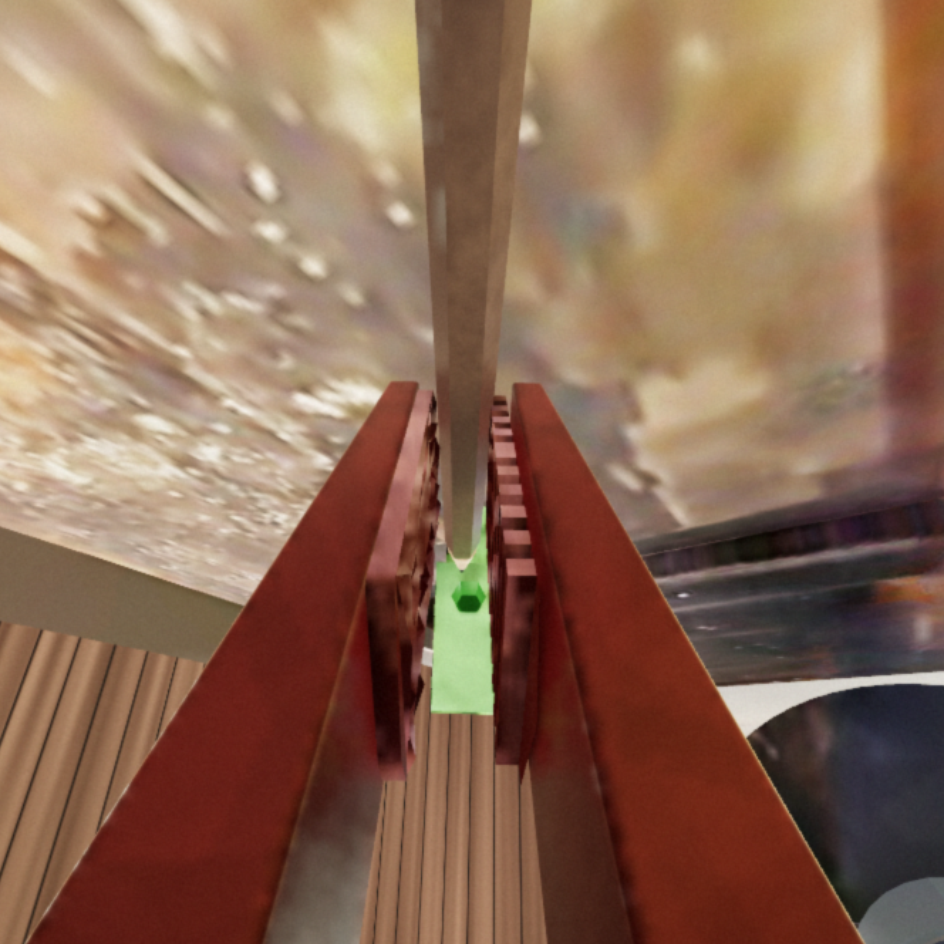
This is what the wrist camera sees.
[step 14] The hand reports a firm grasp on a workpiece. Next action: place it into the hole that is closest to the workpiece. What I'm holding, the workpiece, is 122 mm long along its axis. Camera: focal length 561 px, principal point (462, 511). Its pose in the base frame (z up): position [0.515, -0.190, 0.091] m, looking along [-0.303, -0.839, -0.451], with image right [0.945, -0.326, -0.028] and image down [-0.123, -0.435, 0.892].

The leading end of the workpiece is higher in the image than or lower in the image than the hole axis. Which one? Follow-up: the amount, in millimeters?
higher, 5.8 mm

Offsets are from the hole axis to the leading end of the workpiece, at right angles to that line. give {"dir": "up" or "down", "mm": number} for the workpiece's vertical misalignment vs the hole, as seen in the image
{"dir": "up", "mm": 5.8}

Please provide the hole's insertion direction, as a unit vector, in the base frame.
[-0.31, -0.93, -0.20]

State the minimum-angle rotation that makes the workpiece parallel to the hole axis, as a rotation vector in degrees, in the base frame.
[9, -3, 1]

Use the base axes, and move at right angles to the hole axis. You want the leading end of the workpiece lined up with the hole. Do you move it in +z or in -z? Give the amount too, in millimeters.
+z, 5.6 mm

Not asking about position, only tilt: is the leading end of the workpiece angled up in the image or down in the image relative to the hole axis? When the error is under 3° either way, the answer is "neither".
down

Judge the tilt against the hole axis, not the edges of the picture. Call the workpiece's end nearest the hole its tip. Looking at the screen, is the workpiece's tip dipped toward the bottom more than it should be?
Yes
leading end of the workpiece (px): (461, 571)
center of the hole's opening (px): (468, 596)
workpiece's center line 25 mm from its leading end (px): (462, 530)
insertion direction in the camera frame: [0.01, 0.27, 0.96]
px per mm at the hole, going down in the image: 4.3
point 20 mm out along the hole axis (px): (468, 584)
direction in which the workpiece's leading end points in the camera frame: [-0.01, 0.42, 0.91]
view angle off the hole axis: 7°
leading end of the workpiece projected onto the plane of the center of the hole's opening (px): (461, 572)
